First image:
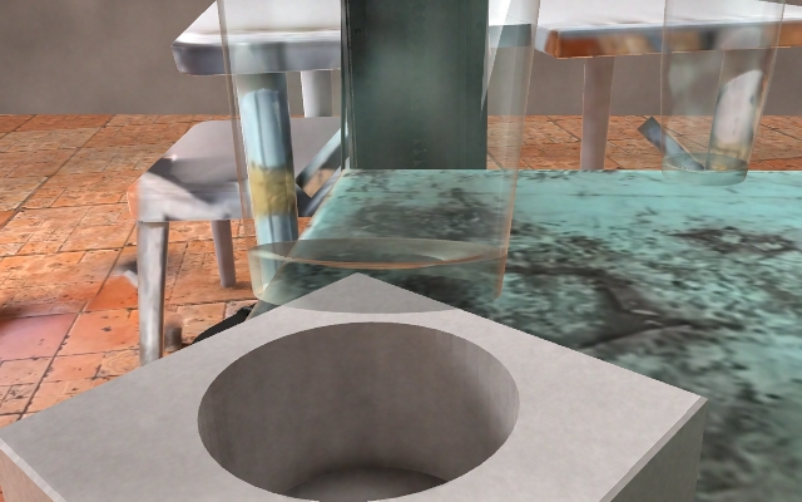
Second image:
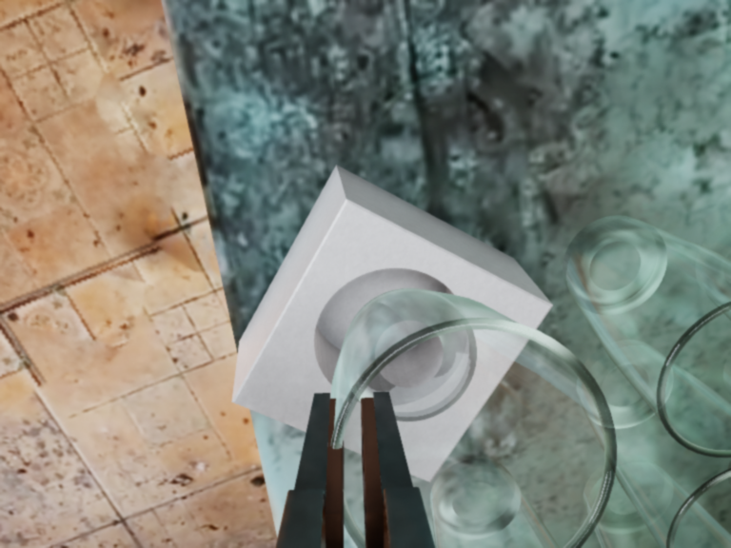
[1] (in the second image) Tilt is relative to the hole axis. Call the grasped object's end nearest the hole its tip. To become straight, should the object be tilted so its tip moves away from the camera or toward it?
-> It should be tilted so its tip moves toward the camera.

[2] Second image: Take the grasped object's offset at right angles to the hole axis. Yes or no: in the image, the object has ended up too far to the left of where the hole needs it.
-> No

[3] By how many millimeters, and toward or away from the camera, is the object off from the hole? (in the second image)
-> 4.5 mm toward the camera.

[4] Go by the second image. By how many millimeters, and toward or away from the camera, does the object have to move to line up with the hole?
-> 4.5 mm away from the camera.

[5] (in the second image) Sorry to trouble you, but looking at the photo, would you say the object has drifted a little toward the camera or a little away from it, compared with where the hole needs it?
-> toward
